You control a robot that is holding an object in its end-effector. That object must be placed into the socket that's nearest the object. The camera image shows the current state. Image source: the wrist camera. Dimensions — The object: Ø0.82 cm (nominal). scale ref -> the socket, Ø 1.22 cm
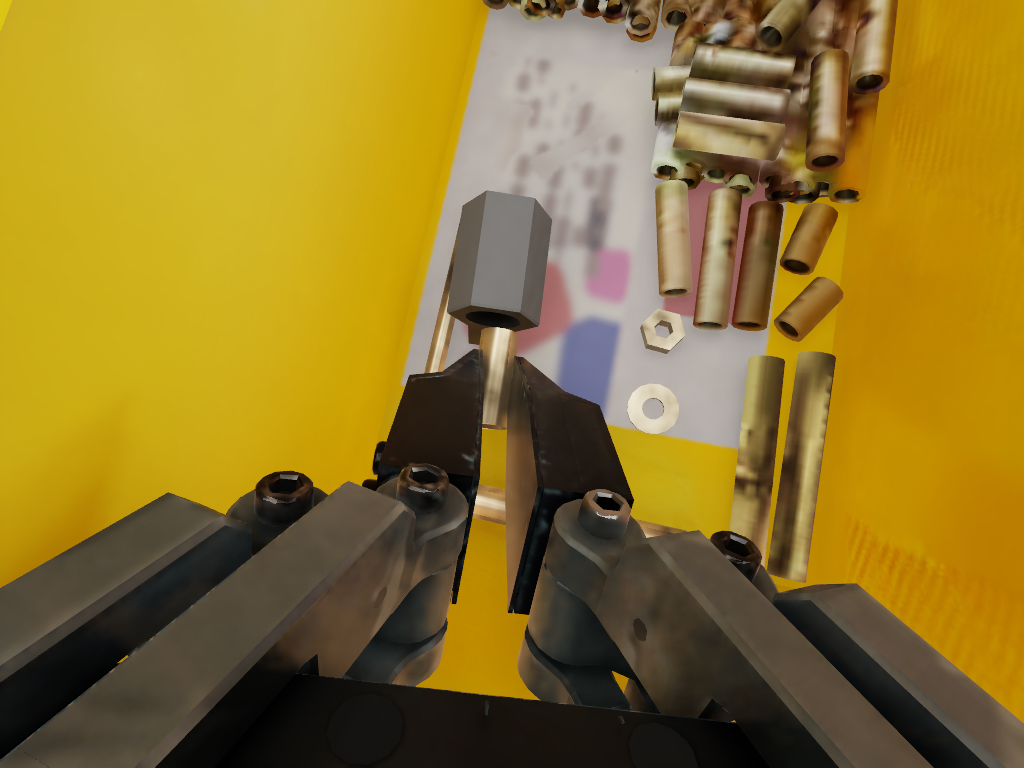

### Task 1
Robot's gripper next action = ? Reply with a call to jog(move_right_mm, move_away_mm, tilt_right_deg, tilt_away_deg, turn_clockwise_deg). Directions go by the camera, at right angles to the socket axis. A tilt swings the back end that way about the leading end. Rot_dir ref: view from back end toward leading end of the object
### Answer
jog(-1.9, 0.2, 0, 4, 0)
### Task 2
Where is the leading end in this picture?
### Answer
(499, 333)
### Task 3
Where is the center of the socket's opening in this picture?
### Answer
(493, 319)
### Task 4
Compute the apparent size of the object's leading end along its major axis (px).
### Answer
38 px
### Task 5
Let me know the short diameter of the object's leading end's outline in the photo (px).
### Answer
12 px
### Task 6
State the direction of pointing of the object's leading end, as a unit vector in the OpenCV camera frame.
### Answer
[0.12, -0.97, 0.23]
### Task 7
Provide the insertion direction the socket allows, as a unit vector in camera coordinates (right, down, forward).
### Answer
[0.13, -0.98, 0.16]
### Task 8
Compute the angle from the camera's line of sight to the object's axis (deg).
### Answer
72°
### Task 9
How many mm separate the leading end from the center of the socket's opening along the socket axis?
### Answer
3.0 mm
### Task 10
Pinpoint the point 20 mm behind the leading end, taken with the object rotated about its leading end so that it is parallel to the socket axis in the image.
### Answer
(487, 423)
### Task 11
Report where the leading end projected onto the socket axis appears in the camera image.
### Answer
(491, 332)
